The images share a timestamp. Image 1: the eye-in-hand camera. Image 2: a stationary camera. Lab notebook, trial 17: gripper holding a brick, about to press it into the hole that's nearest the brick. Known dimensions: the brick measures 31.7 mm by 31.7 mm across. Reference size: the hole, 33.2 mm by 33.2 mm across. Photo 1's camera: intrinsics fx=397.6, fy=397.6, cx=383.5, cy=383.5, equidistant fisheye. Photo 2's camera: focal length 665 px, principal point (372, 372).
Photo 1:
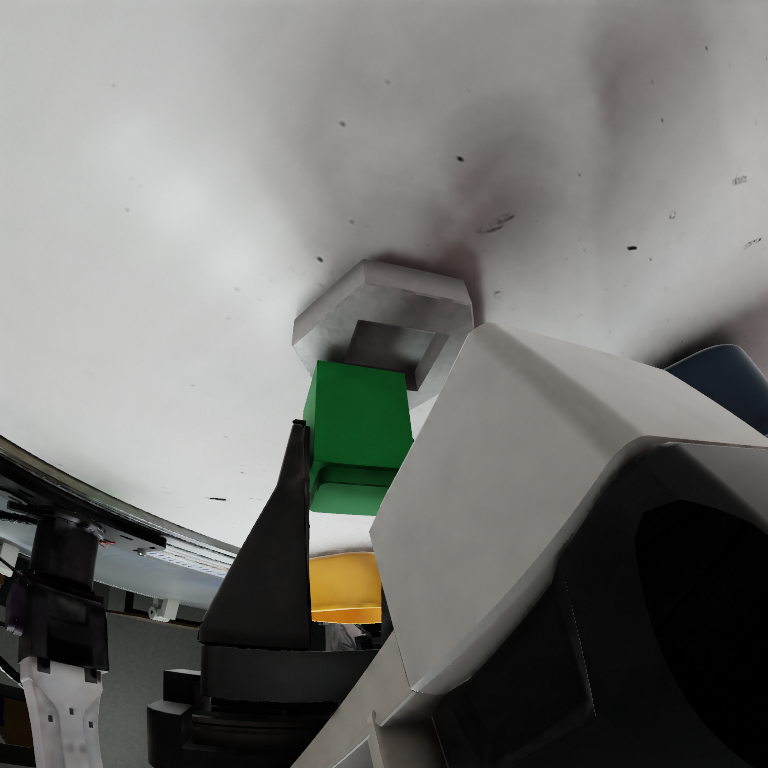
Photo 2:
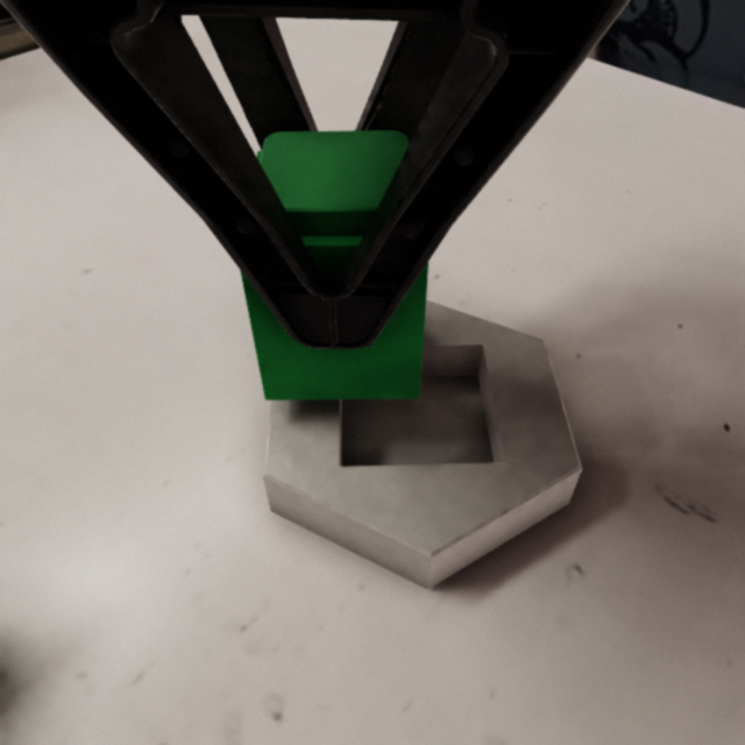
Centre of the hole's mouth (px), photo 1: (391, 359)
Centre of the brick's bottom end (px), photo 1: (350, 393)
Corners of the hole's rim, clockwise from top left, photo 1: (357, 319), (450, 335), (417, 391), (337, 381)
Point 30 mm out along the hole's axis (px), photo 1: (399, 429)
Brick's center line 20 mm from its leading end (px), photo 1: (352, 439)
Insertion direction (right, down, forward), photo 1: [-0.08, -0.79, 0.61]
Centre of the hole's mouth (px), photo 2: (416, 400)
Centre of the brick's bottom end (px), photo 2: (344, 345)
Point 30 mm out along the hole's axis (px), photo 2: (423, 293)
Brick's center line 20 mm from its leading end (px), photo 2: (340, 273)
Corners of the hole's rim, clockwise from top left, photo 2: (340, 348), (482, 344), (506, 462), (339, 466)
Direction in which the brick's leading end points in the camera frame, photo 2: [0.01, 0.69, 0.73]
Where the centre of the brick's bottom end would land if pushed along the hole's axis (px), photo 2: (345, 363)
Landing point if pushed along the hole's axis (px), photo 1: (350, 381)

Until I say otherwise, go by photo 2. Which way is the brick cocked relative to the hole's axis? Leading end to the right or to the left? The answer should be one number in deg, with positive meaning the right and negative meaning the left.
0

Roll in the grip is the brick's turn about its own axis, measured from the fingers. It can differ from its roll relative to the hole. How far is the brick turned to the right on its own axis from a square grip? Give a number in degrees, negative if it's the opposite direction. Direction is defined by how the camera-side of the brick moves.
0

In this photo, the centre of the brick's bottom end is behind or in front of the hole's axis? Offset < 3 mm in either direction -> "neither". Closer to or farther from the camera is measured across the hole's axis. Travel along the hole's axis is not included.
Behind
